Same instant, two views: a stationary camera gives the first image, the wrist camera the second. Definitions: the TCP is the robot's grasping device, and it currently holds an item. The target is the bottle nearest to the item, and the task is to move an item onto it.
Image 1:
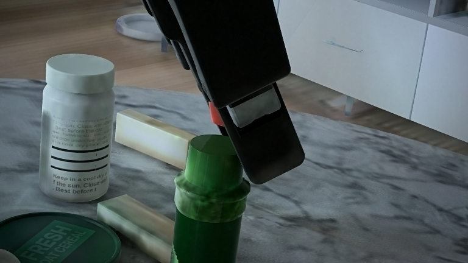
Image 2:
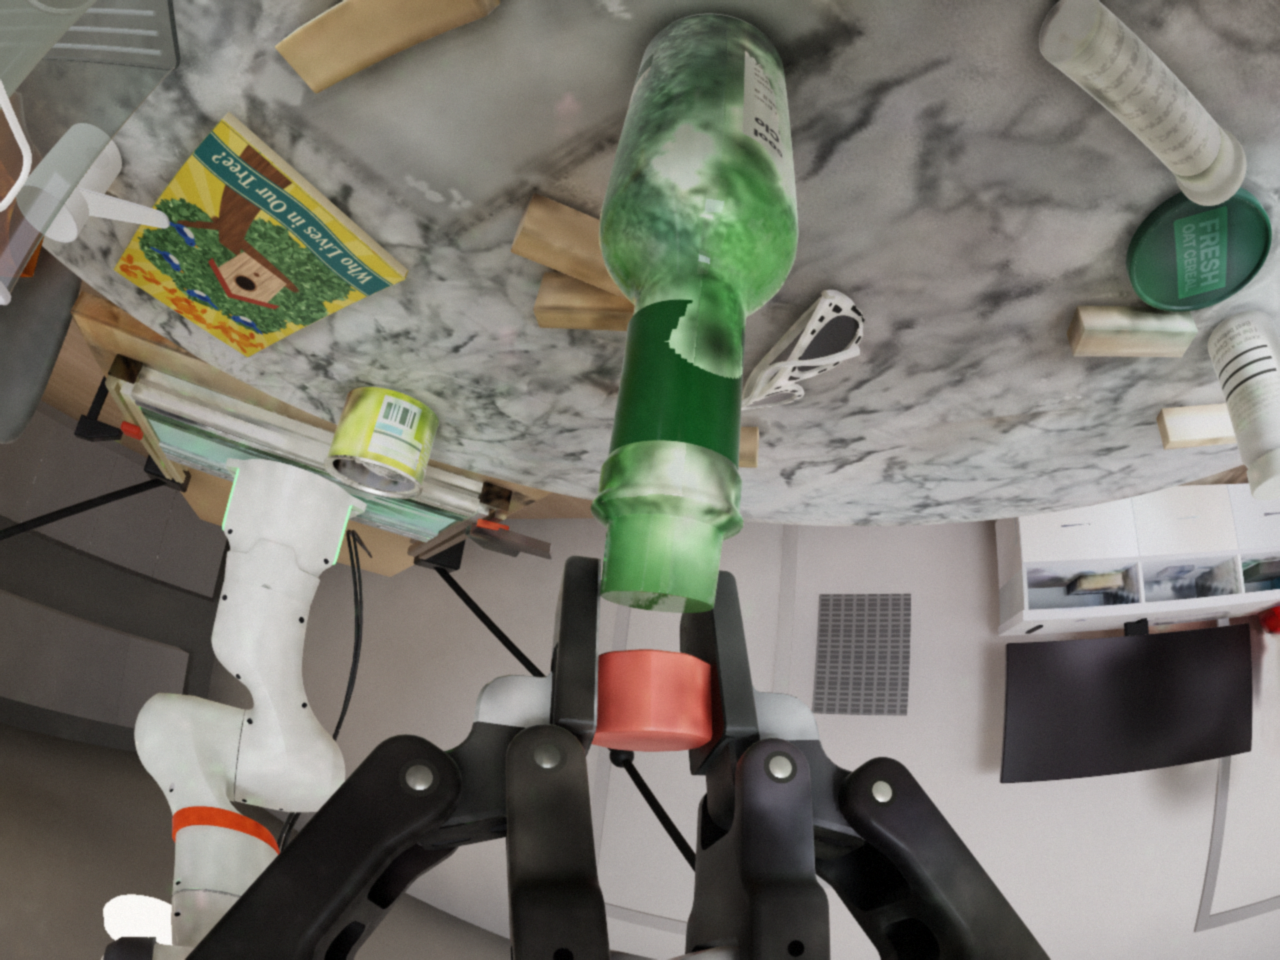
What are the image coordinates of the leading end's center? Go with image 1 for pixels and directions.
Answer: (243, 114)
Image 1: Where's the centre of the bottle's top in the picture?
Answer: (217, 144)
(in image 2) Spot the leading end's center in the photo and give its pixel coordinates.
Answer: (647, 668)
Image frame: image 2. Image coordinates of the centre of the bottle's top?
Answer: (656, 603)
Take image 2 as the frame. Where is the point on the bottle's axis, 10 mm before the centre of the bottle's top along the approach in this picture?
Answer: (650, 658)
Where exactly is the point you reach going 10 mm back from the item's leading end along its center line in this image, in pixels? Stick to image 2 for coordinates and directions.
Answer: (646, 719)
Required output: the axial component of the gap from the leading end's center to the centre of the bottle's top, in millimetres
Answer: 11
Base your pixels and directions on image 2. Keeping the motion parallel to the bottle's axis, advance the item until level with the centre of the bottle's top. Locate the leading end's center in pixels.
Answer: (654, 610)
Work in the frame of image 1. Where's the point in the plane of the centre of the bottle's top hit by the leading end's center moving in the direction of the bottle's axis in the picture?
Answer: (239, 143)
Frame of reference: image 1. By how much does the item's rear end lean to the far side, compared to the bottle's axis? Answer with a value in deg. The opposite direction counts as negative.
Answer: -2
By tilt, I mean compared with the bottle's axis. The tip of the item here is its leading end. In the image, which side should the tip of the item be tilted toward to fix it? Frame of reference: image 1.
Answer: Left
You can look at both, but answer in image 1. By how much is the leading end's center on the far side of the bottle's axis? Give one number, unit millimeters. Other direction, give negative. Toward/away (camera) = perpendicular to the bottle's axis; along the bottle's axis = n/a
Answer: +4
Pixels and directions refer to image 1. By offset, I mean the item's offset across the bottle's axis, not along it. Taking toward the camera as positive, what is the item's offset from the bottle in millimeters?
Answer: -4 mm
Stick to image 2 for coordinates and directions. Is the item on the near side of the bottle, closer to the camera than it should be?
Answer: No
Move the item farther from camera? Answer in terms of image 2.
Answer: No
